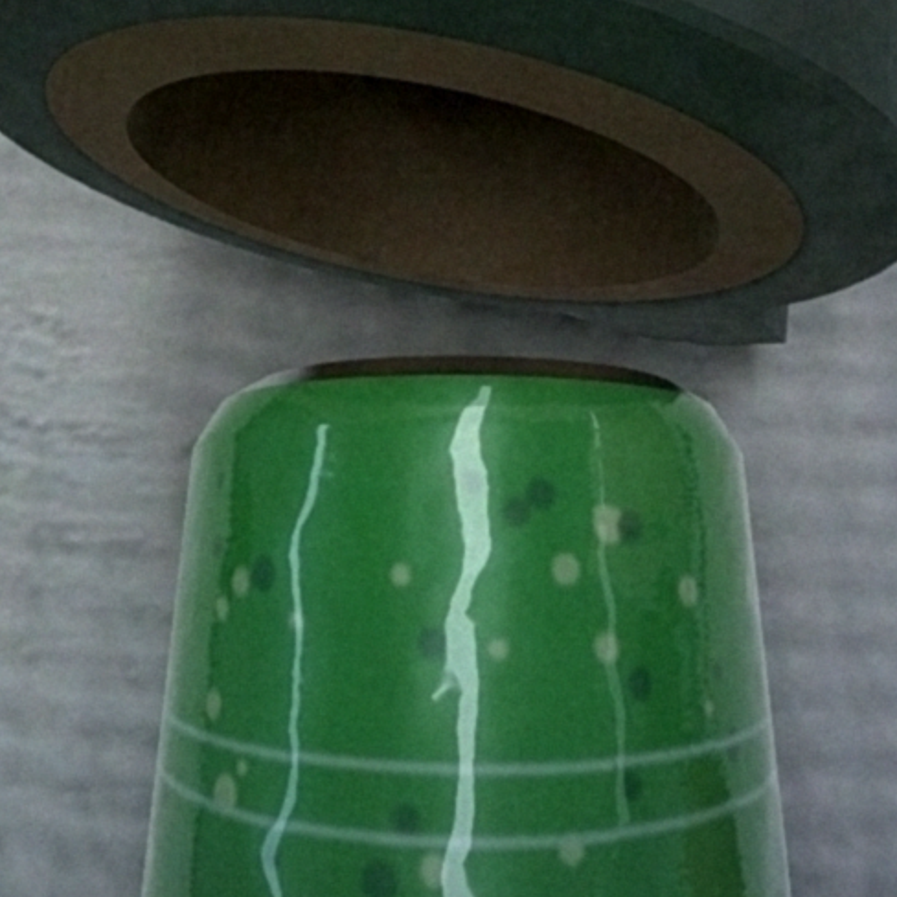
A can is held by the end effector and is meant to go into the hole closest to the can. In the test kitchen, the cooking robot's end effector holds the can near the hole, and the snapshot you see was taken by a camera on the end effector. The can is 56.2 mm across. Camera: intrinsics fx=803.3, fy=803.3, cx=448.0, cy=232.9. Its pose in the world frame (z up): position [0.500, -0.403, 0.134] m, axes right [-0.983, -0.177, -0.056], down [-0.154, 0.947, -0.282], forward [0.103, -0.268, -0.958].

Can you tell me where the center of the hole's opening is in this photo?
[421, 210]

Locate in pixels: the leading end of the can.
[465, 395]

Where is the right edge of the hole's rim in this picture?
[702, 262]

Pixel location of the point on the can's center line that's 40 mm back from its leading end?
[464, 827]

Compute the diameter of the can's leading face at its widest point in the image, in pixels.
465 px

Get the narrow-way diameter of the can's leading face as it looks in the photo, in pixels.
72 px

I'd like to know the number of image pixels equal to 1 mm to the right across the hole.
9.4

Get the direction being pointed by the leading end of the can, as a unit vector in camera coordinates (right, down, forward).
[0.01, -0.94, 0.34]

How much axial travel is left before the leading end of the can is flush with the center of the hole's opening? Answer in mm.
17.4 mm

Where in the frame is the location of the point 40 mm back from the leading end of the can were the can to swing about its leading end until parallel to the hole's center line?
[395, 808]

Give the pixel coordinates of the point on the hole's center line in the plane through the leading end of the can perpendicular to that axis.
[389, 374]

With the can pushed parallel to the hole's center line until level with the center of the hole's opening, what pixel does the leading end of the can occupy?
[491, 245]

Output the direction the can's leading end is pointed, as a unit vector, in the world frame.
[0.17, -0.98, -0.06]

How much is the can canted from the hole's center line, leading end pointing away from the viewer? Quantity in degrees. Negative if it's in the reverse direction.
4

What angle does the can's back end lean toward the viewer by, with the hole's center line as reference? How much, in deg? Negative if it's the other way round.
4

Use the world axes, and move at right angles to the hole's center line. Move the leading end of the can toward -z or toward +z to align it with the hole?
+z

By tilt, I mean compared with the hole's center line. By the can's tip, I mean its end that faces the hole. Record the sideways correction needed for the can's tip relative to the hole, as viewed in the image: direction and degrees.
Right, 9°

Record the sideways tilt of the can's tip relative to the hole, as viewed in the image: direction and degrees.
Left, 9°

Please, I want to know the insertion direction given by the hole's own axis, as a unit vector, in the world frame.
[0.00, -1.00, 0.00]

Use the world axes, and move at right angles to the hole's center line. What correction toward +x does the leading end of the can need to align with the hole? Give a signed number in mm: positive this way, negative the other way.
7.4

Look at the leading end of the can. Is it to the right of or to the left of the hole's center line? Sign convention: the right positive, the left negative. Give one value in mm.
8.3

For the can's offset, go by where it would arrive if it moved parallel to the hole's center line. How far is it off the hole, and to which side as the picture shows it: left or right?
8.3 mm to the right

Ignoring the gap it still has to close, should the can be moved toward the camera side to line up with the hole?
Yes

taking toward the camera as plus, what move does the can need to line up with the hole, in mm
+8.7 mm
